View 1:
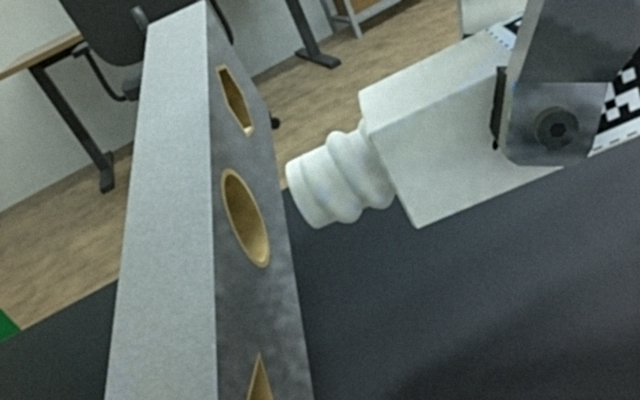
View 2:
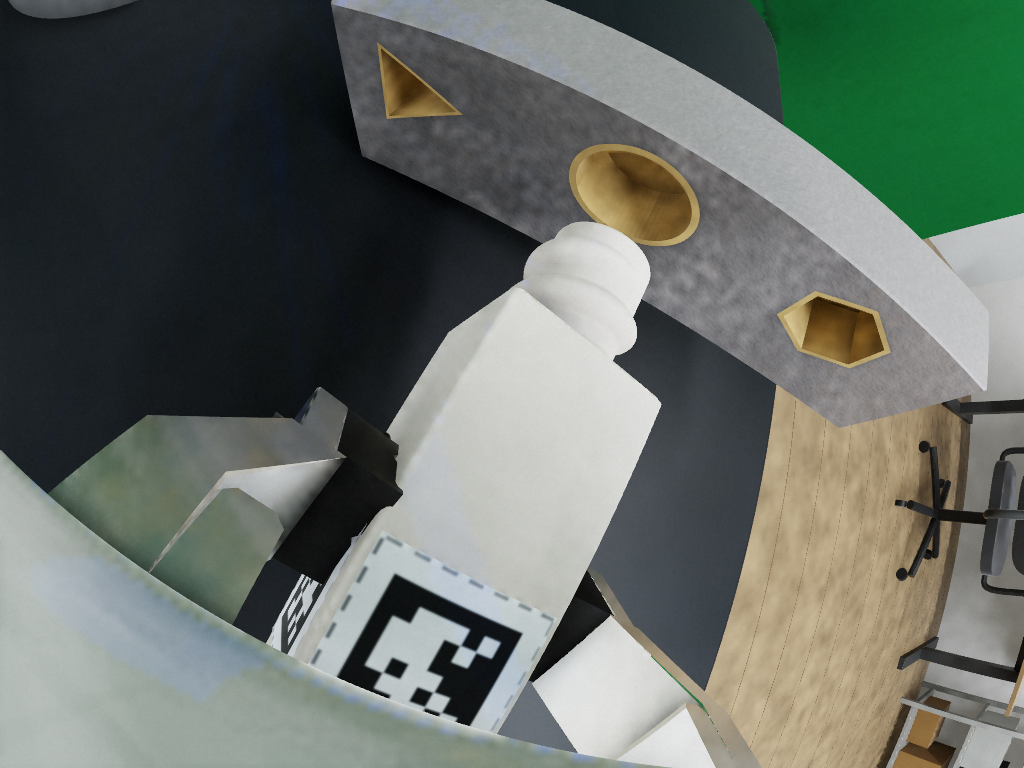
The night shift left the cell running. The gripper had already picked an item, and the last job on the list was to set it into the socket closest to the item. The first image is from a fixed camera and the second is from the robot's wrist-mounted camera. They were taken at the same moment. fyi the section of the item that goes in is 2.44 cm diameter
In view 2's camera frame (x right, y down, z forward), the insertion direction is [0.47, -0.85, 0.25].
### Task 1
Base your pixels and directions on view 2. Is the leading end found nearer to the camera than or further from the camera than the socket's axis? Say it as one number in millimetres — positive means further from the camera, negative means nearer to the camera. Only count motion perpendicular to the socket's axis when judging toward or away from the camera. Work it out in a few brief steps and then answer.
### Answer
View 2: leading end at [602, 258], socket at [632, 198]
View 1: leading end at [302, 196], socket at [246, 217]
Let g be the gap along the axis, d the offset away from view 2's camera, and s the offset to the right in view 2
s ≈ 0.4 mm
In view 2 it looks 13.2 mm out along the axis: 0.76 g + 0.65 d = 13.2
In view 1 it looks 0.0 mm across the axis (down is positive): 0.67 d - 0.74 s = 0.0
Solving: g = 17.0 mm, d = 0.4 mm
Answer: 0.4
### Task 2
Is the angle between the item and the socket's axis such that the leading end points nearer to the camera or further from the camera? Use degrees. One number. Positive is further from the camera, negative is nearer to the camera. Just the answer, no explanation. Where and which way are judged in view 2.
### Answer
5
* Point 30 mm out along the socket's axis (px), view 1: [346, 179]
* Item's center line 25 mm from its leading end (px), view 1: [384, 158]
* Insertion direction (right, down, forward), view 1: [-0.92, 0.35, 0.16]
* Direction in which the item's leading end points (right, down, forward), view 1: [-0.89, 0.40, 0.22]
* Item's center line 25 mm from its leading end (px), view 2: [547, 362]
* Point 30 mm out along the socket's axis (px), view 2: [572, 309]
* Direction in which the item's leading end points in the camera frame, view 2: [0.46, -0.82, 0.33]
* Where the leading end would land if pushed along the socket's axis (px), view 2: [633, 200]
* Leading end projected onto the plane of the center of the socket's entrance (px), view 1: [247, 217]
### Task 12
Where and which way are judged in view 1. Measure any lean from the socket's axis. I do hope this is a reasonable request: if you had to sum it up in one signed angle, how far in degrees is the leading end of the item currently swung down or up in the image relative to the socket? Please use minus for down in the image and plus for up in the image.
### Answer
-3°
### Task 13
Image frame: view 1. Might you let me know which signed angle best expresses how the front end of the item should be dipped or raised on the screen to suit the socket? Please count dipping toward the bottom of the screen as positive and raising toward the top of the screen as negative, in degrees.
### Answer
-3°
